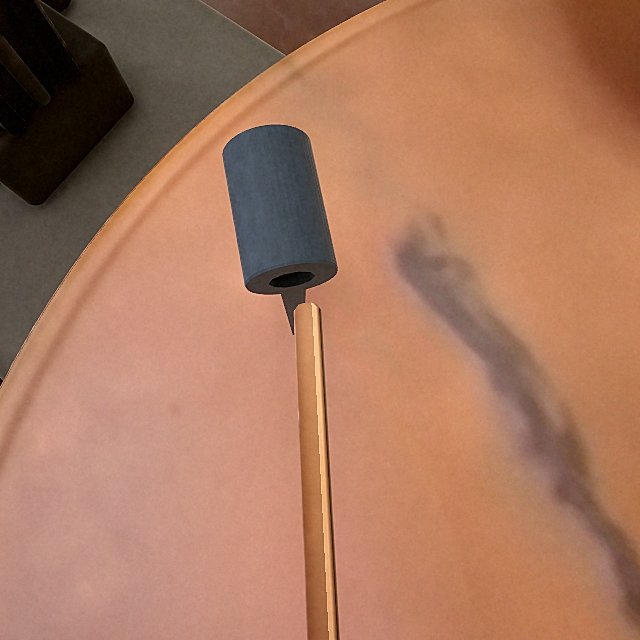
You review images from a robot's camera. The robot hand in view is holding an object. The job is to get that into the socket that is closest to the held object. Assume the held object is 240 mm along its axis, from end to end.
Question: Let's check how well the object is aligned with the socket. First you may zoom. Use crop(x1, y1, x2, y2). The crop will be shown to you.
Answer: crop(200, 170, 430, 400)
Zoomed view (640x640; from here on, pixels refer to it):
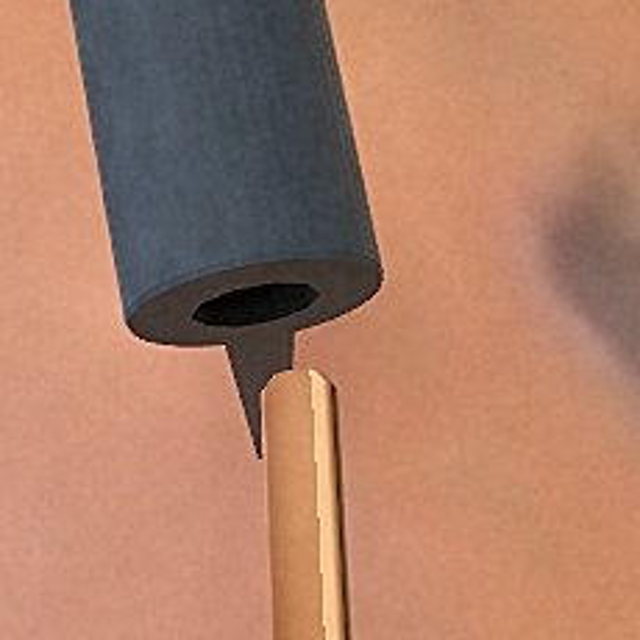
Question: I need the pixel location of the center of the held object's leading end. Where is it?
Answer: (298, 379)
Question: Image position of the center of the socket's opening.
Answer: (256, 305)
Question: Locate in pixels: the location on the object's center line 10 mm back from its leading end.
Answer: (305, 508)
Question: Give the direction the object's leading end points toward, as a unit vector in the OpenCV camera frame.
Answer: [-0.05, -0.95, 0.32]
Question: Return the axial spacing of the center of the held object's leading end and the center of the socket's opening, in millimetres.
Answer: 8.3 mm
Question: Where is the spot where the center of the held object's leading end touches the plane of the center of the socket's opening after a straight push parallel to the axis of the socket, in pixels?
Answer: (278, 275)
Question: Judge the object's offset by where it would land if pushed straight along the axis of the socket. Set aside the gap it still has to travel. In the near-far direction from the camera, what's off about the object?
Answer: It's too near the camera.
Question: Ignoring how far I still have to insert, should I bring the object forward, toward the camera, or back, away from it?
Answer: I should bring it back.
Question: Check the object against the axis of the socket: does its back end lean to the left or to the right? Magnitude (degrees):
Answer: Left, 8°
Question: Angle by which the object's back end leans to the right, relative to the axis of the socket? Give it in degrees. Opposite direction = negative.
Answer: -8
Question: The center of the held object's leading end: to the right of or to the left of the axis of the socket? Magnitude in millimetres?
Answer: Right, 2.1 mm
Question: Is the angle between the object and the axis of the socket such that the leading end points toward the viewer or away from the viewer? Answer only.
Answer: Away
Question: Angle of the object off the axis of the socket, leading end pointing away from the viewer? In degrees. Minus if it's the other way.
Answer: +7
